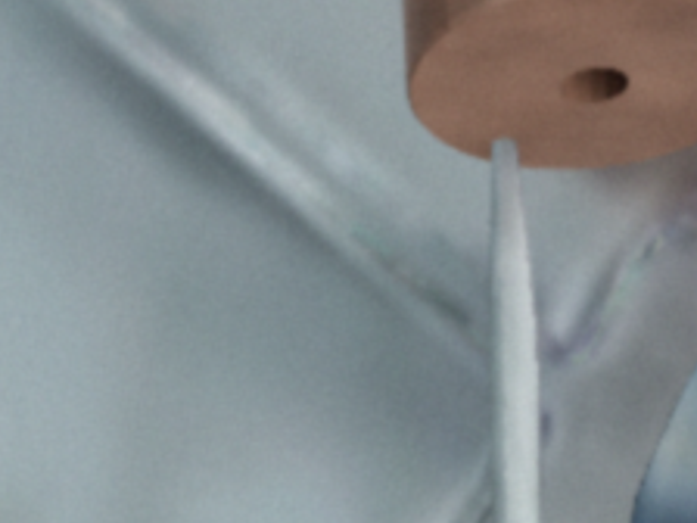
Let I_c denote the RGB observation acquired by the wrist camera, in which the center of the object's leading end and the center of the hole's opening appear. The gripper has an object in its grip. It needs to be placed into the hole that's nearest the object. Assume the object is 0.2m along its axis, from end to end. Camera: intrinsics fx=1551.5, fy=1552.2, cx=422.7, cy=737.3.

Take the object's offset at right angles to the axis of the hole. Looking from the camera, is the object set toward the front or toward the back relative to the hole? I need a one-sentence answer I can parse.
It is set toward the back.

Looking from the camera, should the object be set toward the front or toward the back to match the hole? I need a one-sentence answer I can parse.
It should be set toward the front.

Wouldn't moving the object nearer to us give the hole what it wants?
Yes

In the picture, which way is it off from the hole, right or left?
left

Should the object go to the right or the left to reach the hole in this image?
The right

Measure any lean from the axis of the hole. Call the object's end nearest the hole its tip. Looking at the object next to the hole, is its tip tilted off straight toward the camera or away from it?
Its tip is tilted off toward the camera.

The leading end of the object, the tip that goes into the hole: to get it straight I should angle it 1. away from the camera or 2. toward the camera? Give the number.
1
